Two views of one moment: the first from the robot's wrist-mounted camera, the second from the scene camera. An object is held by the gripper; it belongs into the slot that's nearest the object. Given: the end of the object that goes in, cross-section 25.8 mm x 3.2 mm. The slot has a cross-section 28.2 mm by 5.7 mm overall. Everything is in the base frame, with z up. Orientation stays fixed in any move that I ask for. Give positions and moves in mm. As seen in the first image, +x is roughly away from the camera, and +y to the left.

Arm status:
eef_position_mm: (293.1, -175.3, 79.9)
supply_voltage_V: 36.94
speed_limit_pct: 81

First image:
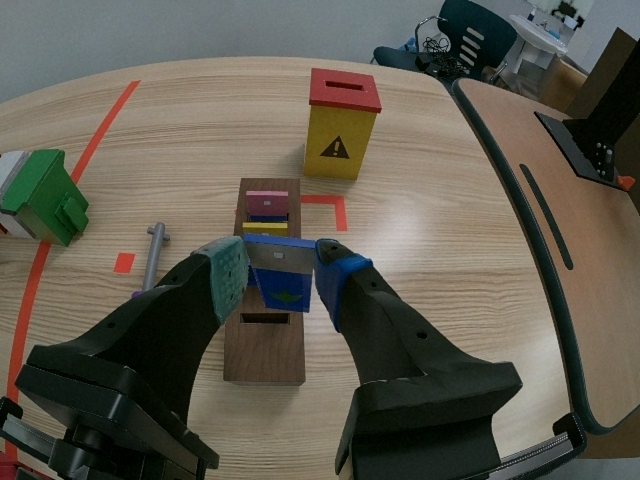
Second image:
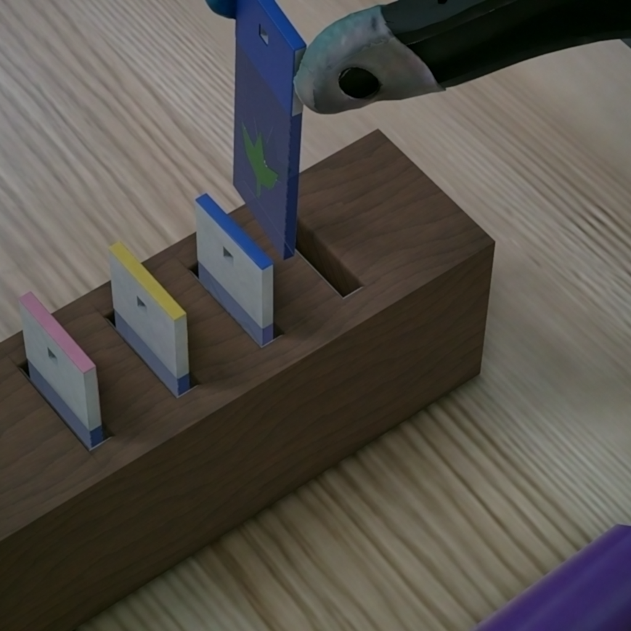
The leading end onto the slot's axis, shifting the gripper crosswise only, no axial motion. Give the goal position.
(287.4, -161.7, 79.9)
